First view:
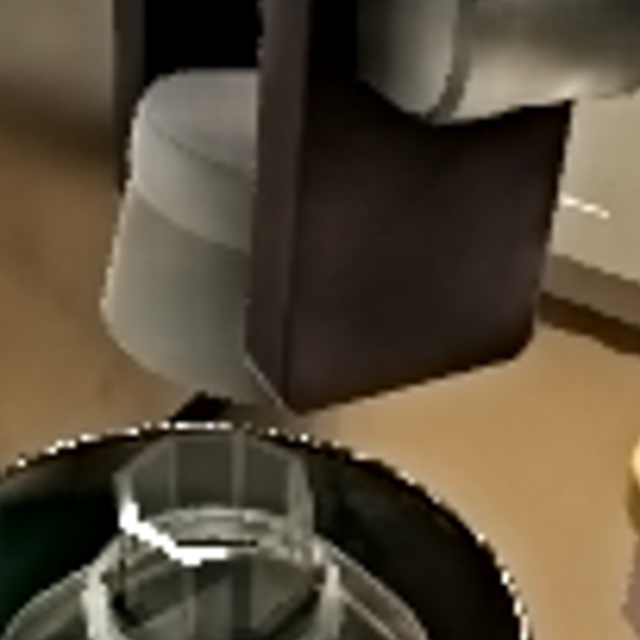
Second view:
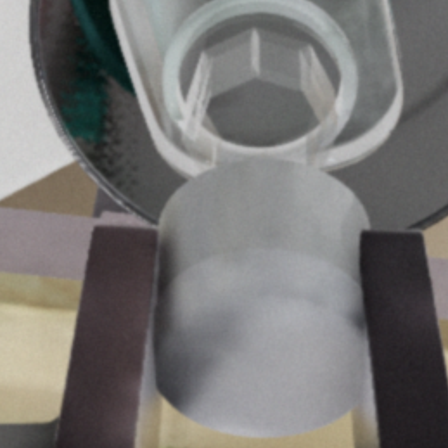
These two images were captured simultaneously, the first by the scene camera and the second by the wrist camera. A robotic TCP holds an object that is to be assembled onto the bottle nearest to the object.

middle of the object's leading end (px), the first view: (240, 328)
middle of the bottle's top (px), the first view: (213, 491)
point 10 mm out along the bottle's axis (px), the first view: (212, 403)
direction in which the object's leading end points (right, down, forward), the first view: [-0.14, 0.80, 0.58]
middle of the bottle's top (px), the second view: (260, 136)
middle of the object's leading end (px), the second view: (264, 235)
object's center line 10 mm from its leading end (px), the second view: (263, 303)
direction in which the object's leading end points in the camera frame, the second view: [-0.01, -0.73, 0.68]
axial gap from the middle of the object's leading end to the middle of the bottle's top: 16.7 mm
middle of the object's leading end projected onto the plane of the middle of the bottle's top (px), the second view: (263, 157)
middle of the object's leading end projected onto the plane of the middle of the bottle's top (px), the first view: (240, 479)
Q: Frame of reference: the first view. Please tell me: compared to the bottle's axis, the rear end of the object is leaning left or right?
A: right
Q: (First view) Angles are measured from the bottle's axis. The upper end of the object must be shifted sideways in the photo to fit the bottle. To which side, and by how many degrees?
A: Left, 11.4°
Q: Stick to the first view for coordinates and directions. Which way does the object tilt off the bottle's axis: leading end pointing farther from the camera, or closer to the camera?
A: closer
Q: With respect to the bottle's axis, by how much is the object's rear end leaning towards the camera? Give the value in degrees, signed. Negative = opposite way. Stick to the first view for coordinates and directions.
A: -4.9
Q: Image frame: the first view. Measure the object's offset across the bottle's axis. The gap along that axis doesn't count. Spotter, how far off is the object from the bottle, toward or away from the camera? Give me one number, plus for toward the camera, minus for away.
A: -1.6 mm
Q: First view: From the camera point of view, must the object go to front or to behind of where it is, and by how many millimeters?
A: To front, 1.6 mm
